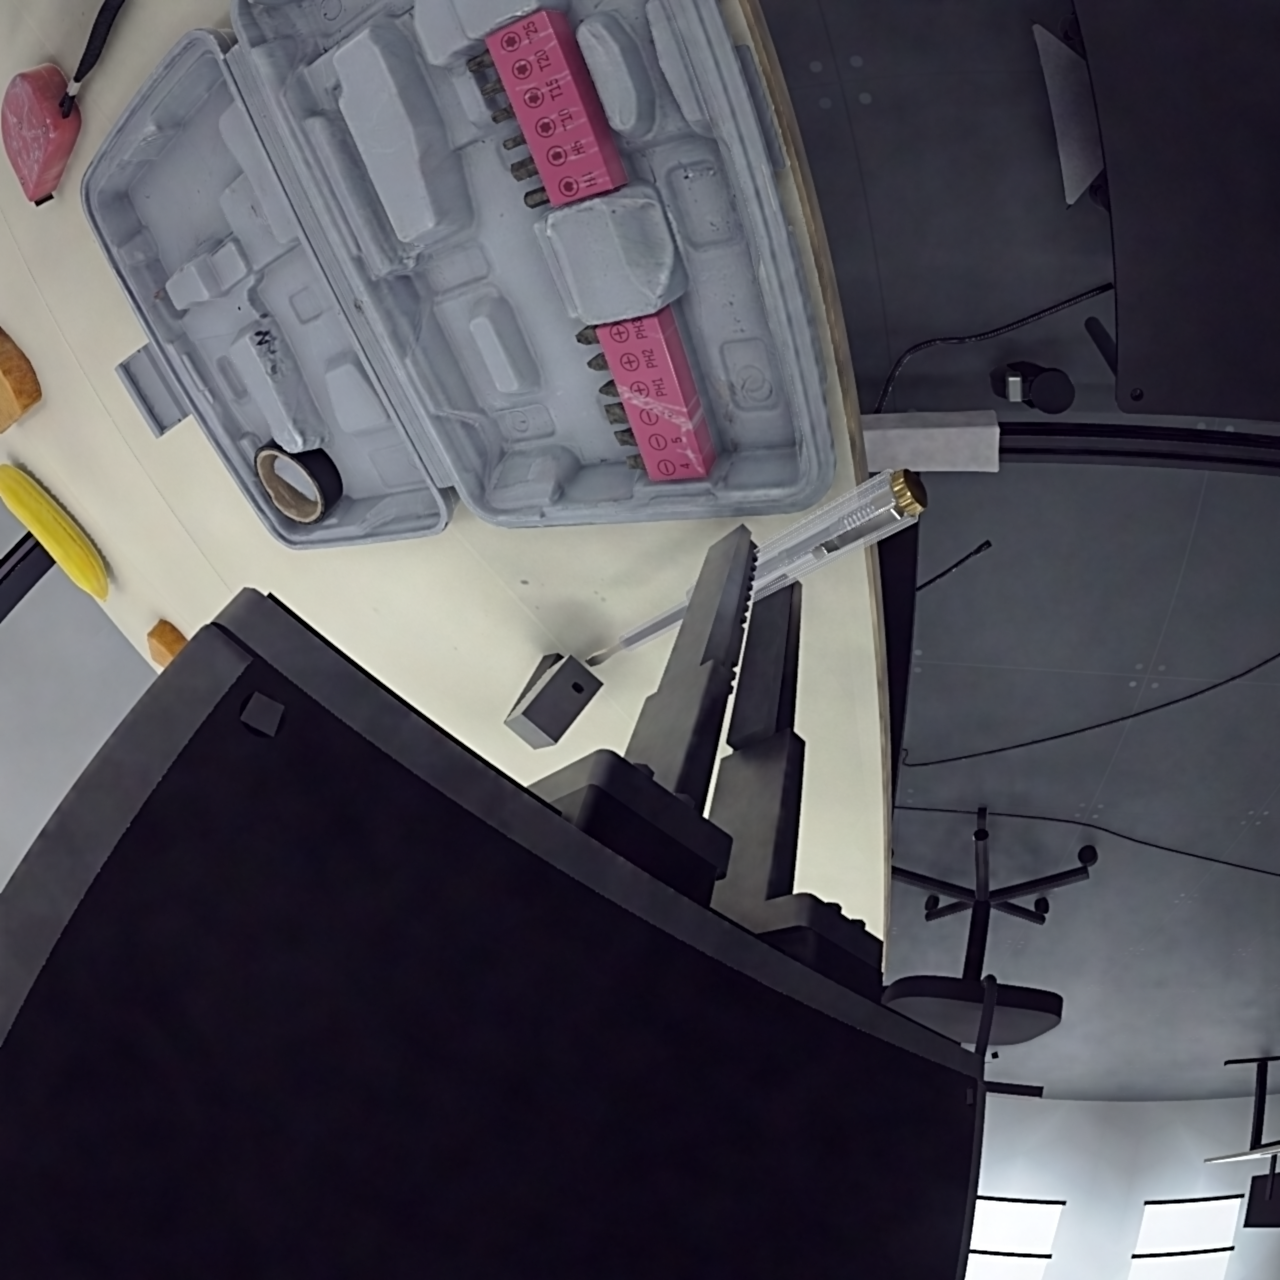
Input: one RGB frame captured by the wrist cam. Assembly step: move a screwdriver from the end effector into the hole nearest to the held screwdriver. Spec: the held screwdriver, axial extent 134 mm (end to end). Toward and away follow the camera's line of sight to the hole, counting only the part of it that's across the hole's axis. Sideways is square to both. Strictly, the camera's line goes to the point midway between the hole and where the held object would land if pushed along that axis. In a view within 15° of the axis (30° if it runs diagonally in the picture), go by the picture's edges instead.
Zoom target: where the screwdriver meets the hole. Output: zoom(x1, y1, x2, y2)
zoom(550, 620, 650, 720)
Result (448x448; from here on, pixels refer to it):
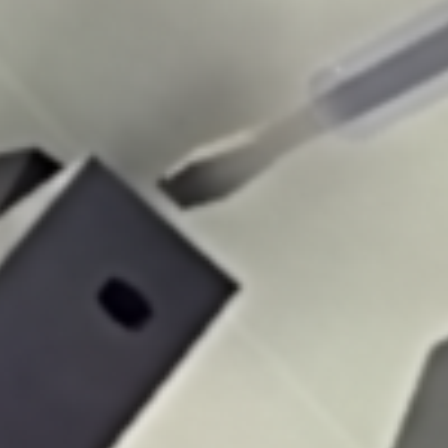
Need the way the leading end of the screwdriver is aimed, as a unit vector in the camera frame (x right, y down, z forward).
[-0.60, 0.32, 0.74]
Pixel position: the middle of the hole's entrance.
(125, 304)
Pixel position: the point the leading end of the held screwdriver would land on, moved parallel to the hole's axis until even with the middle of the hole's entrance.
(117, 228)
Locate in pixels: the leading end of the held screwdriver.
(170, 196)
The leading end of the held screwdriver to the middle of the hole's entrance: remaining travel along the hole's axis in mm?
15.8 mm
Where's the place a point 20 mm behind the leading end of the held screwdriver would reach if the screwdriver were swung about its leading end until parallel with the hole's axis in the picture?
(247, 149)
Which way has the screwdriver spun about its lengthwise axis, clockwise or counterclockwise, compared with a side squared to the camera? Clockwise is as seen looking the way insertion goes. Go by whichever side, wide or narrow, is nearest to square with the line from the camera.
Counterclockwise
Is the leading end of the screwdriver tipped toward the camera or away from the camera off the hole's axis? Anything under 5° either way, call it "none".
Toward
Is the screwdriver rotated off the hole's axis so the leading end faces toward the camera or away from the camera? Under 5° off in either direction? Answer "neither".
Toward
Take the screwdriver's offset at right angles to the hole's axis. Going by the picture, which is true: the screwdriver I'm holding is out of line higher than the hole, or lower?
higher
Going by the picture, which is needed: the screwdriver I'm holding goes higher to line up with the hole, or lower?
lower
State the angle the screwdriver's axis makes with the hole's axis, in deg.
18.4°
